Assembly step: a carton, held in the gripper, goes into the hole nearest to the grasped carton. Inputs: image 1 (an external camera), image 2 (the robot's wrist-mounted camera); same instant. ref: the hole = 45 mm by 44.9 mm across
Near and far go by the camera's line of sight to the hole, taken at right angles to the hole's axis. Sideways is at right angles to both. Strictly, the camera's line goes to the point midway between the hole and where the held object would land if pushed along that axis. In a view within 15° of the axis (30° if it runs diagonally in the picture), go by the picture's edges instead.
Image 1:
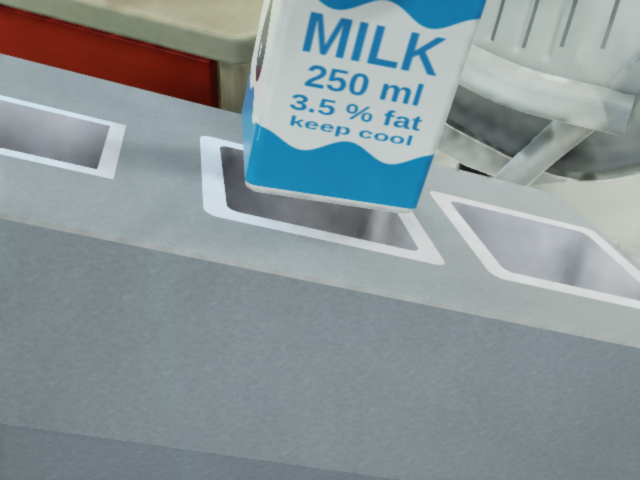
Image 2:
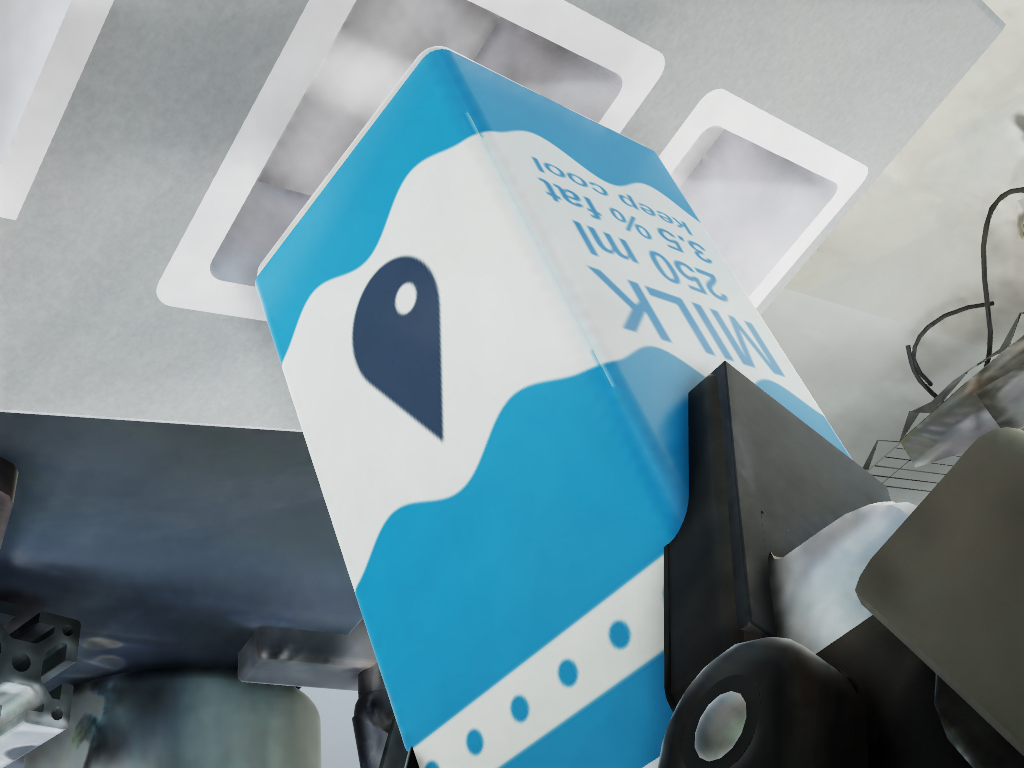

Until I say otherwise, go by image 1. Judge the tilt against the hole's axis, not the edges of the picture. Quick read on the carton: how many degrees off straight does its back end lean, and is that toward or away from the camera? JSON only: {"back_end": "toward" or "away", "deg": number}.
{"back_end": "toward", "deg": 9}
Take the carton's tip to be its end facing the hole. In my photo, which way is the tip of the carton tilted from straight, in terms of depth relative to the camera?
Away from the camera
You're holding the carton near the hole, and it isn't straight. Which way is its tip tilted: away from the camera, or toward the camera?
away
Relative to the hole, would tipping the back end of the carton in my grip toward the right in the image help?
Yes
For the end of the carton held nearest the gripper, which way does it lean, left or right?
left
